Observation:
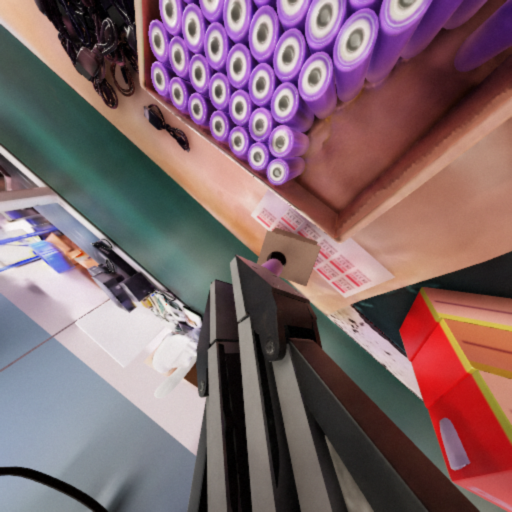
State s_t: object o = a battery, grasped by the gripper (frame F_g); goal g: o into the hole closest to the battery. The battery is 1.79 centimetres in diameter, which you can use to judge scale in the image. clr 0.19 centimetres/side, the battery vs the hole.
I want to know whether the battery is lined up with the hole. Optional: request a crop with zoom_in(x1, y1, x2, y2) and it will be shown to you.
zoom_in(230, 200, 330, 300)
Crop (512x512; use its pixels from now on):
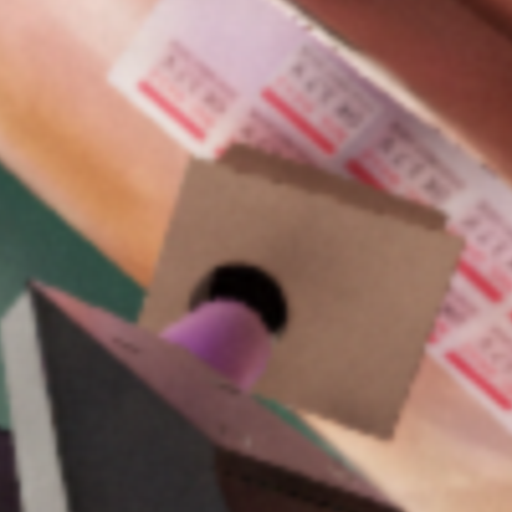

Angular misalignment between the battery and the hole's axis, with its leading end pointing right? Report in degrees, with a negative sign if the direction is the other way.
9

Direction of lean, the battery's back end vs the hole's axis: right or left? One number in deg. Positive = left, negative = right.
9

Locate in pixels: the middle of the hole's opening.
(236, 312)

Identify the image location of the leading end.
(227, 342)

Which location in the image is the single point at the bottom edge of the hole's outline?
(236, 362)

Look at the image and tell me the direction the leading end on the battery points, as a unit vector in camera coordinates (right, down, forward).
[0.39, -0.19, 0.90]

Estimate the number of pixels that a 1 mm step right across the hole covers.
4.6

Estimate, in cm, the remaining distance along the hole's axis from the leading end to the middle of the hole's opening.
Hard to tell from nearly end-on: about 0.50 to 2.30 cm. A look from the side would settle it.

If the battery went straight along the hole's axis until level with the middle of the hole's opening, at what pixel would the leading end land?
(236, 331)
